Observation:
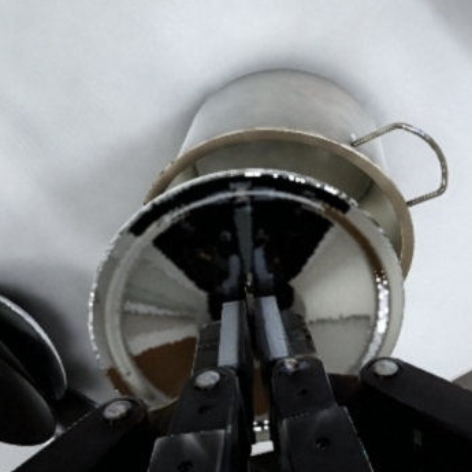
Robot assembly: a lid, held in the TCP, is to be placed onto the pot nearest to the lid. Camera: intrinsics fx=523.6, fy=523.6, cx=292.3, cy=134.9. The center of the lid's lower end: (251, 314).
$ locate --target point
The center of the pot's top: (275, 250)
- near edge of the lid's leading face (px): (262, 167)
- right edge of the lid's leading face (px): (400, 318)
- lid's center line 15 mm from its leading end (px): (254, 344)
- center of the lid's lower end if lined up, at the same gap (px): (271, 300)
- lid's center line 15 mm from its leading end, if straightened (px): (246, 352)
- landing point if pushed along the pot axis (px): (258, 263)
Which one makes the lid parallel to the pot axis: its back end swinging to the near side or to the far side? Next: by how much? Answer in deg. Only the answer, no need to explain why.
far side, 13°
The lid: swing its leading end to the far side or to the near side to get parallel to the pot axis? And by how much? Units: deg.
near side, 13°
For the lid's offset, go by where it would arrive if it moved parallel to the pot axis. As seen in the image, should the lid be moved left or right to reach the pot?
Right
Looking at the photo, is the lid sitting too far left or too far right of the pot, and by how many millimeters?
Too far left, 5.6 mm
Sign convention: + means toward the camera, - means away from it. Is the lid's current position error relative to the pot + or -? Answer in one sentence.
The error is -.
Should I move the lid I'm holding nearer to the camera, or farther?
I should move it nearer.
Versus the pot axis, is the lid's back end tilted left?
no
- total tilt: 15°
